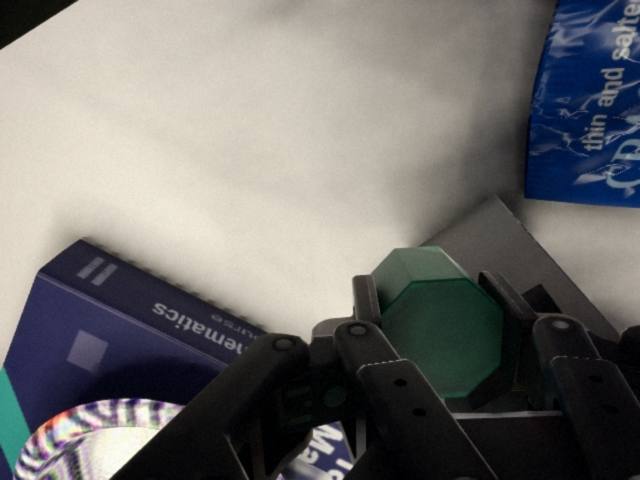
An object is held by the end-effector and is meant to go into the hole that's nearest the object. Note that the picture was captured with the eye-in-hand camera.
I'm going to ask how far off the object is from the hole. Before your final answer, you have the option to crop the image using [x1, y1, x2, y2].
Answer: [330, 170, 640, 480]
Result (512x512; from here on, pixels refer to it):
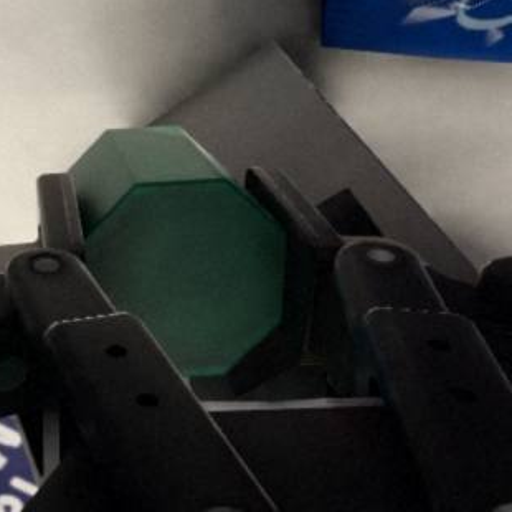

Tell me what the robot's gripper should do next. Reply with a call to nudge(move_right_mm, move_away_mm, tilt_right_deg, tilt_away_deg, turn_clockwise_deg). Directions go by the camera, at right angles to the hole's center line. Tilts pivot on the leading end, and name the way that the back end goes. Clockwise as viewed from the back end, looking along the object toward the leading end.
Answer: nudge(12.8, 3.7, 10, -5, 8)

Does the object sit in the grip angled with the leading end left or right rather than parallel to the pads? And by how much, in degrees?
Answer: right, 47°

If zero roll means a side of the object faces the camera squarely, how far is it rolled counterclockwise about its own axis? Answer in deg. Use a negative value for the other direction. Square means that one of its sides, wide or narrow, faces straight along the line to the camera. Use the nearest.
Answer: -9

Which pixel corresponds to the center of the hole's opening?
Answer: [296, 283]

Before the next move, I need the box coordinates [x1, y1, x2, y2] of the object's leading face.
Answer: [174, 230, 294, 382]

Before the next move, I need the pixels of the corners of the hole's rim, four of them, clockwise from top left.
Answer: [197, 276], [348, 186], [429, 293], [235, 399]

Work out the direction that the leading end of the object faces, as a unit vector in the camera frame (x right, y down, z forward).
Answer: [0.75, 0.64, 0.14]

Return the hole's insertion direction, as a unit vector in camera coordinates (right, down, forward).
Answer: [0.63, 0.74, 0.25]

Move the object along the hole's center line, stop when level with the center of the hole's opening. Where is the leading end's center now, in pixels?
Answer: [252, 329]
